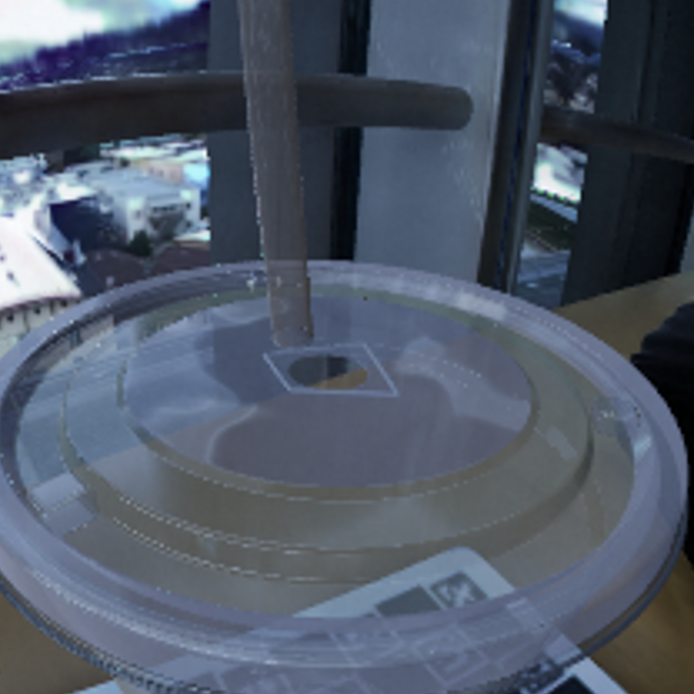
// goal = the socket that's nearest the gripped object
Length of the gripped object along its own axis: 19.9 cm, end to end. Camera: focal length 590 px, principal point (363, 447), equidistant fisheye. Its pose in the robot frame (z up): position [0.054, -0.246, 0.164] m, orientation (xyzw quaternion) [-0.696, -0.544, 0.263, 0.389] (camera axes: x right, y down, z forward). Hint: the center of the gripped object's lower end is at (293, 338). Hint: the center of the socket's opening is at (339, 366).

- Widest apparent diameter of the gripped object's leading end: 41 px
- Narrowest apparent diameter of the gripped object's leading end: 22 px
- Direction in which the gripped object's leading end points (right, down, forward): [0.02, 0.73, 0.68]
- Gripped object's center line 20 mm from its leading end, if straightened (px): (295, 202)
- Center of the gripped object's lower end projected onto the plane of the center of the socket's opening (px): (293, 348)
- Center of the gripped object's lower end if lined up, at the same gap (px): (339, 355)
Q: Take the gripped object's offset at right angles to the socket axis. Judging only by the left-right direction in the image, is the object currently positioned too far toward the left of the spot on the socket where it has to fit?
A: Yes
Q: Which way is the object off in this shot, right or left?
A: It's off to the left.
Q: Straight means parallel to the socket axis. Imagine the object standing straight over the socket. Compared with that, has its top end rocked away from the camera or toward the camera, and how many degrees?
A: Toward the camera, 8.4 degrees.
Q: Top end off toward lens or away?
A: toward
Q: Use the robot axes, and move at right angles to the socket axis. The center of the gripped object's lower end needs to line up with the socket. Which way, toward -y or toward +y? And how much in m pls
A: +y, 0.0052 m
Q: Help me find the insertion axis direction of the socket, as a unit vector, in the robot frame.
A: [0.00, 0.00, -1.00]
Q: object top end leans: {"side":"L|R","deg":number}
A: {"side":"L","deg":5.0}
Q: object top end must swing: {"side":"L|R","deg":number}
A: {"side":"R","deg":5.0}
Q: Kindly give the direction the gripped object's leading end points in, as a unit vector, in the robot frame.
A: [-0.12, 0.12, -0.99]
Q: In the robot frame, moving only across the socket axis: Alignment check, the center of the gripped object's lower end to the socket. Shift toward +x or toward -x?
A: +x
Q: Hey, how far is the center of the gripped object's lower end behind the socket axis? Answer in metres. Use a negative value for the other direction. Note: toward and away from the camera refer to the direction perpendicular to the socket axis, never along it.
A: 0.0056
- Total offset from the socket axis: 0.0086 m
